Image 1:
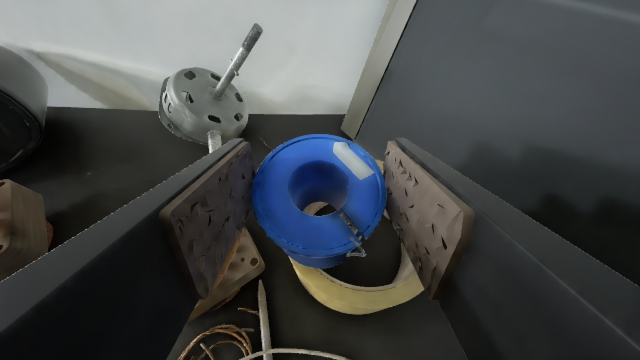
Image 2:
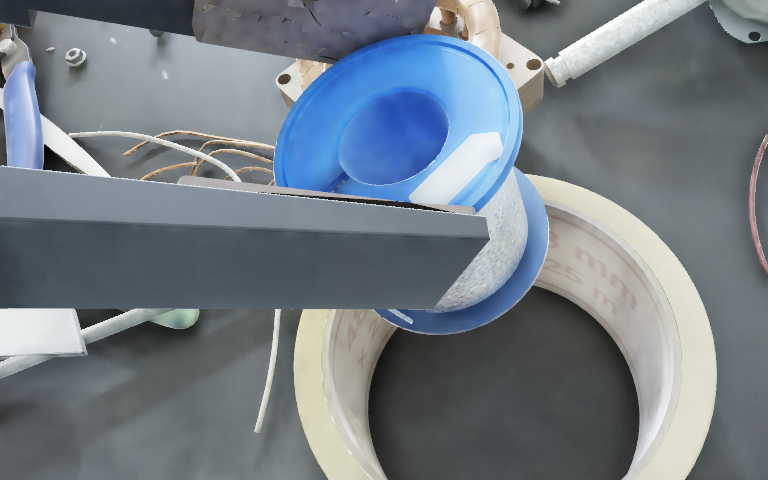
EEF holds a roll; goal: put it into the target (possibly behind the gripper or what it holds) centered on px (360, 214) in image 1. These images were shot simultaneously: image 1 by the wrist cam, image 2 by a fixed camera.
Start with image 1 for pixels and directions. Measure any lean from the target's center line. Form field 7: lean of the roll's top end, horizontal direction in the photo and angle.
Right, 2°

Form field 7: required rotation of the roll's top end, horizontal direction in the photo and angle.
Left, 2°

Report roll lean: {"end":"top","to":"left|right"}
{"end":"top","to":"right"}

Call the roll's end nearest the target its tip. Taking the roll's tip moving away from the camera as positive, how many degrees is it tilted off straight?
8°

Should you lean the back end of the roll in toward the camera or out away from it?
away

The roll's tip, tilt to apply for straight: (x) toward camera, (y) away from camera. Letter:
x

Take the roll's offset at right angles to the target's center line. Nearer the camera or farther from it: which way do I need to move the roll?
Farther from it.

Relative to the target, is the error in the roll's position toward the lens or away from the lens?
Toward the lens

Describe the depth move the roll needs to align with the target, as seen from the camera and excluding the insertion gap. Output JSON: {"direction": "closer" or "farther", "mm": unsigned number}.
{"direction": "farther", "mm": 12.2}

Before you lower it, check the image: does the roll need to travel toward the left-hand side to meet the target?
No

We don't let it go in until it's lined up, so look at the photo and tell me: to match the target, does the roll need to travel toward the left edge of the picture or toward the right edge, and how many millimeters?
Toward the right edge, 22.7 mm
